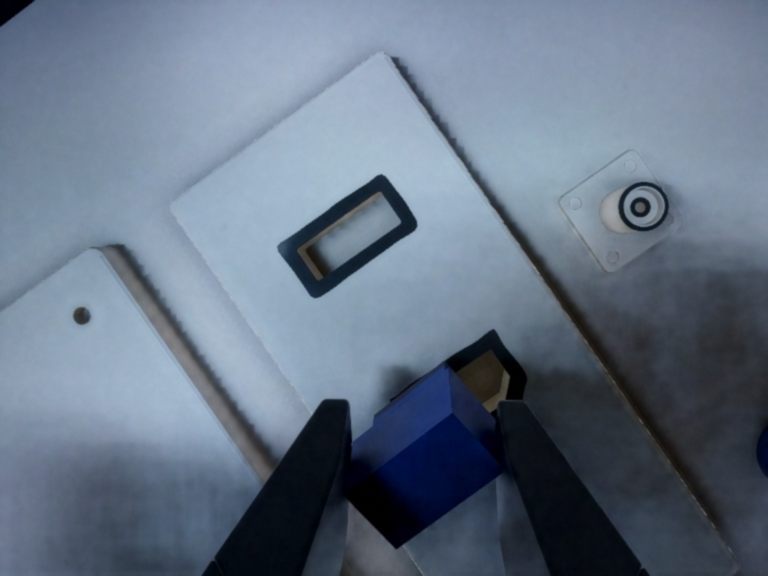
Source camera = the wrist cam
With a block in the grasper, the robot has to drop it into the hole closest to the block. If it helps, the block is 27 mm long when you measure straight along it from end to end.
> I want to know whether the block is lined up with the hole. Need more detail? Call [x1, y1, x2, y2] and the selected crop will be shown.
[250, 220, 580, 550]
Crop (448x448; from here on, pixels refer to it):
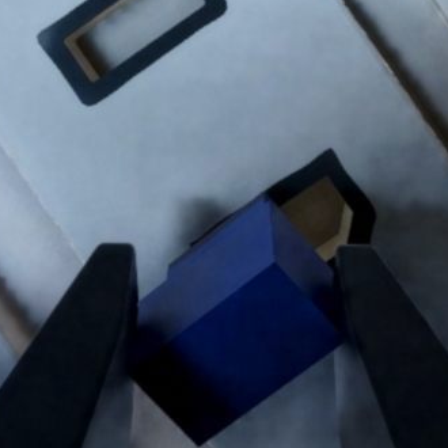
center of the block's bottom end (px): (234, 249)
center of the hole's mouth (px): (291, 242)
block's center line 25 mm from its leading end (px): (235, 348)
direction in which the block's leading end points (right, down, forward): [0.05, -0.28, 0.96]
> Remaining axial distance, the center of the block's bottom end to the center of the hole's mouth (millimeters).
Hard to tell when looking along the axis: about 0 to 12 mm. A look from the side would settle it.
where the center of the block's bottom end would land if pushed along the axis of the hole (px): (235, 243)
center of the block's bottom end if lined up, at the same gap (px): (293, 249)
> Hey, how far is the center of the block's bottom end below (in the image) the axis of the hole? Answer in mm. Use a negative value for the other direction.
0
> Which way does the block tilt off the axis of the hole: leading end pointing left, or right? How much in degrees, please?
left, 1 degree
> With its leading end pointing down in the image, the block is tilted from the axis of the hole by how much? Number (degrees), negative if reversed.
-14
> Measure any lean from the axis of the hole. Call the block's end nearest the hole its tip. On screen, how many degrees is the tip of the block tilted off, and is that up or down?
14°, up
